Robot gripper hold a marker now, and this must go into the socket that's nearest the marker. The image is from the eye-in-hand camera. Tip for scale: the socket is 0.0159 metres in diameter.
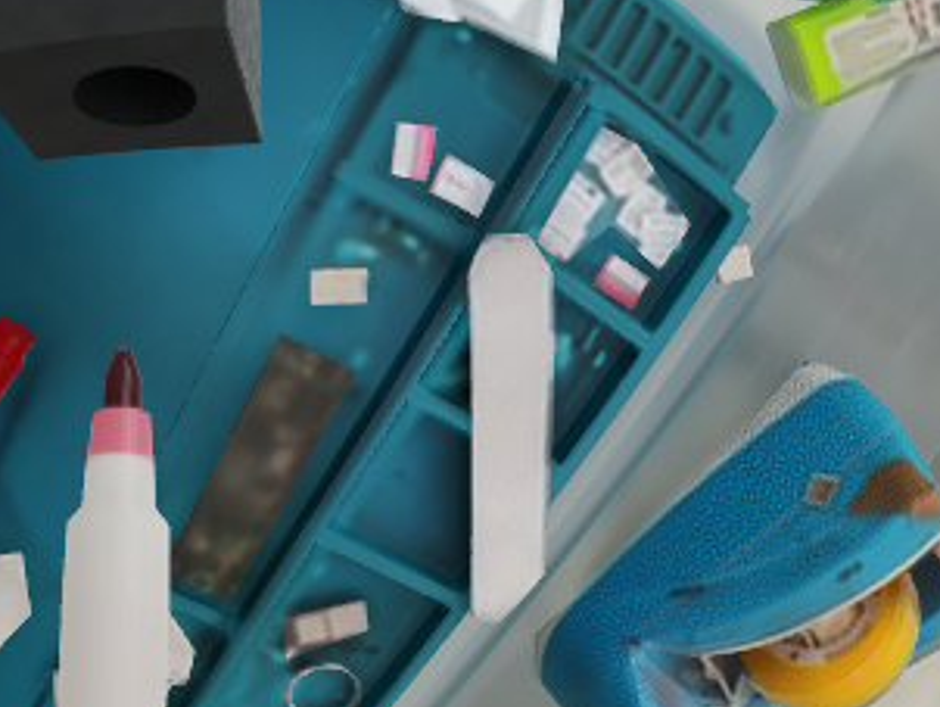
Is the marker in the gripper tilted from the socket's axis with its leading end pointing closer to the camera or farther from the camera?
Farther
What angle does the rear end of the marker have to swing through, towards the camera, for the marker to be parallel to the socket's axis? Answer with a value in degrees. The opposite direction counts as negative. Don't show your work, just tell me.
-5
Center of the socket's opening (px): (134, 98)
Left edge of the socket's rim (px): (71, 96)
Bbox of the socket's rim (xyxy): [71, 66, 197, 126]
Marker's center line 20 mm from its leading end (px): (118, 511)
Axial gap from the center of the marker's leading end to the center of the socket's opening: 35.0 mm
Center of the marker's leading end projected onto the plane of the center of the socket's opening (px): (132, 97)
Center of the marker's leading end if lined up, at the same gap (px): (125, 348)
